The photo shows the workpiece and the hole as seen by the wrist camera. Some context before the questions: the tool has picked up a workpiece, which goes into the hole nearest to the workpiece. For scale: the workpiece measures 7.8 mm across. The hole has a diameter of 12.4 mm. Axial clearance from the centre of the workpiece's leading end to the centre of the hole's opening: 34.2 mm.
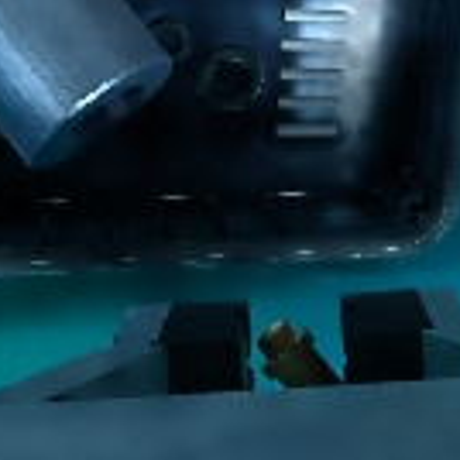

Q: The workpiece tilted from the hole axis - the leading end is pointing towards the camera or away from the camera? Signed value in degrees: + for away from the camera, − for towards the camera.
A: -2
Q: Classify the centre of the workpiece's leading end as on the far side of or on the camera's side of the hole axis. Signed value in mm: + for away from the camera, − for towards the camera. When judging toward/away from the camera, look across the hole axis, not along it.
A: +4.7
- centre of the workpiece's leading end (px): (268, 330)
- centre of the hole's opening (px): (104, 115)
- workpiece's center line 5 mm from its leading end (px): (293, 360)
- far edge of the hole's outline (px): (110, 123)
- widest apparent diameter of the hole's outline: 99 px
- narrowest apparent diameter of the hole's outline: 20 px
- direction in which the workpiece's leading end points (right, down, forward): [-0.64, -0.77, 0.03]
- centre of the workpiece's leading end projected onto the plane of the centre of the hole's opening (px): (105, 123)
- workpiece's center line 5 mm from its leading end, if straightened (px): (292, 361)
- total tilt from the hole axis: 3°
